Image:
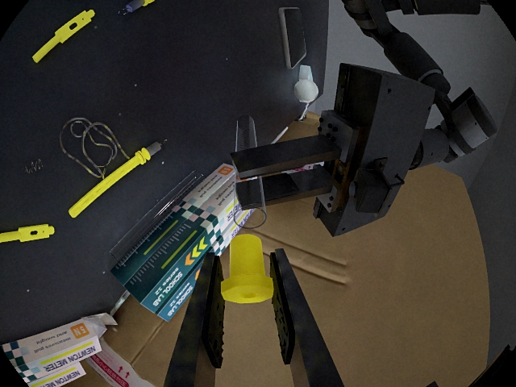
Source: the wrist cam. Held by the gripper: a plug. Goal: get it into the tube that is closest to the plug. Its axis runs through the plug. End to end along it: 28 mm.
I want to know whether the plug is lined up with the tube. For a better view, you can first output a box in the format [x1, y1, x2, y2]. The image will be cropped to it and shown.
[180, 170, 320, 310]
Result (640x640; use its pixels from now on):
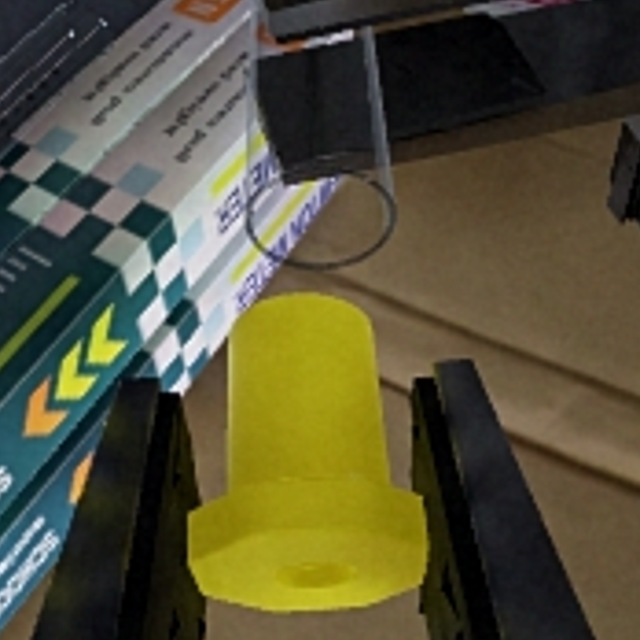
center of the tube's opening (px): (320, 223)
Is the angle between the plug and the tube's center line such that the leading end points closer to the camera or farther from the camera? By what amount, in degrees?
closer, 1 degree
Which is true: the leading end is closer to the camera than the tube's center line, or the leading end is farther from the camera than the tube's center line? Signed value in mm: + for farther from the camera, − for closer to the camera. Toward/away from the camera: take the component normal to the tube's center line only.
0.0
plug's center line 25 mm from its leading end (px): (312, 543)
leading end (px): (300, 333)
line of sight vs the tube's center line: 48 degrees
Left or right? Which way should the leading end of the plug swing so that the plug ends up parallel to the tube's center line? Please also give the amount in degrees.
right, 1 degree
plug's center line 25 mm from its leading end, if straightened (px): (308, 541)
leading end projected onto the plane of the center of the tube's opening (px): (296, 224)
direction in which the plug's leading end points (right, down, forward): [-0.08, -0.68, 0.73]
